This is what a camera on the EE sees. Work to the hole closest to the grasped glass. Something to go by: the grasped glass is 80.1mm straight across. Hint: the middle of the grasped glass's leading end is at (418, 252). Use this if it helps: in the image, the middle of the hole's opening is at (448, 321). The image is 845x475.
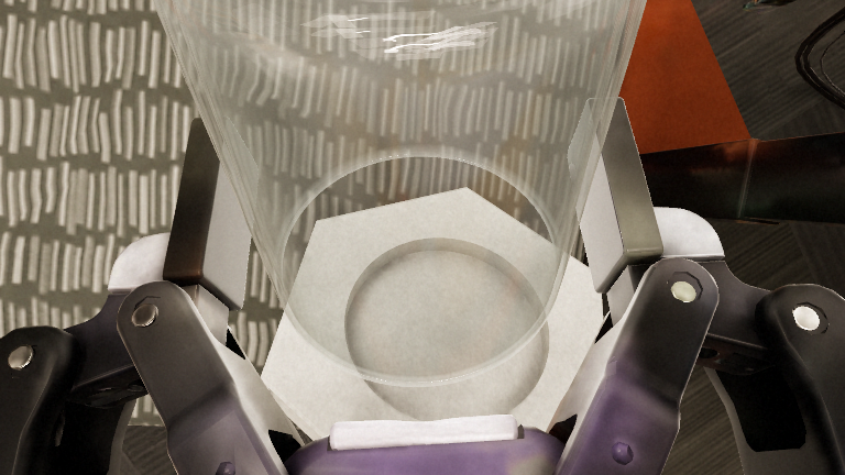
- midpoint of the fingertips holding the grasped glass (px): (409, 101)
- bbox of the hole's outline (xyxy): [344, 237, 549, 425]
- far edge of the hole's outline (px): (467, 241)
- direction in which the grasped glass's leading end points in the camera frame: [0.02, 0.60, 0.80]
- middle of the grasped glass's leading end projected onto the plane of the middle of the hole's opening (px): (400, 349)

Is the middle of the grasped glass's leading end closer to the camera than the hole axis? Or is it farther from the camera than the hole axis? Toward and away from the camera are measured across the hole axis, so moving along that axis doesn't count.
closer

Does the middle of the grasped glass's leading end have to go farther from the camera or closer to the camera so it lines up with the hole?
farther

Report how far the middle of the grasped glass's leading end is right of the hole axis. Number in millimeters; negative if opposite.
-15.7

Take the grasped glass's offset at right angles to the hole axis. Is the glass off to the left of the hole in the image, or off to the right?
It's off to the left.
